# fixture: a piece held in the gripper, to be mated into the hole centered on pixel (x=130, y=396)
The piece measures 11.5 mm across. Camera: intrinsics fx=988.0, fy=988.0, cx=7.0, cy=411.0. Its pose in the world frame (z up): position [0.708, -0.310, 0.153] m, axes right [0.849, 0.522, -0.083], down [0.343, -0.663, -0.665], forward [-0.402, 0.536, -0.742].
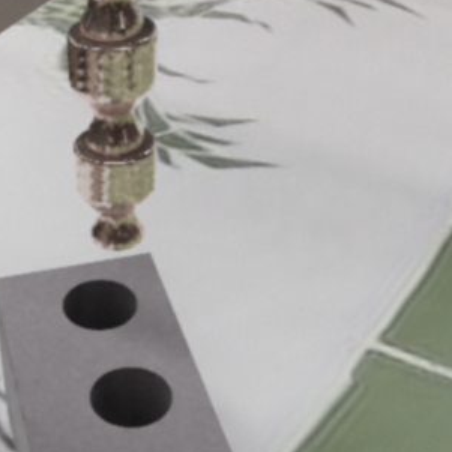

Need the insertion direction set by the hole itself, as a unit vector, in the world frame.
[0.00, 0.00, -1.00]
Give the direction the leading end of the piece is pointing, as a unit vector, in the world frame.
[0.05, -0.05, -1.00]
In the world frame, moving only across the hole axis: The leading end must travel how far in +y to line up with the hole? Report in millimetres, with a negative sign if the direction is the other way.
-9.4
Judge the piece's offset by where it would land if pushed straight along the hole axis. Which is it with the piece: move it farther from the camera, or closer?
Move it closer to the camera, 11.6 mm.
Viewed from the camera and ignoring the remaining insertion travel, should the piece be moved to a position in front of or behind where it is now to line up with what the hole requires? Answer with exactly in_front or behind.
in_front
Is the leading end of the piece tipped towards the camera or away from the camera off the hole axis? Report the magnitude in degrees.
towards, 4°
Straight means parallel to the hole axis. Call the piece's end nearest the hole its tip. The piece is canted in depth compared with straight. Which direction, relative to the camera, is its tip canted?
Toward the camera
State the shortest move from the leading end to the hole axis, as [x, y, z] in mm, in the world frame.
[7.2, -9.4, 0.0]
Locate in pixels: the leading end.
(117, 237)
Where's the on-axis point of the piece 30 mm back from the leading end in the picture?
(112, 41)
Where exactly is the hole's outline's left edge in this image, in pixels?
(89, 396)
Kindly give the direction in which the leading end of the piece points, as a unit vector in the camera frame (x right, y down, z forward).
[0.10, 0.72, 0.69]
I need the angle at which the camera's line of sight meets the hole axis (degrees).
43°
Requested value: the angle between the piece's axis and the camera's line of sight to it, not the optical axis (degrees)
56°
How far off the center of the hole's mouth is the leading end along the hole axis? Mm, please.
22.6 mm
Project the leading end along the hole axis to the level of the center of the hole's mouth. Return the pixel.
(117, 345)
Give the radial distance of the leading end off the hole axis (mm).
11.8 mm
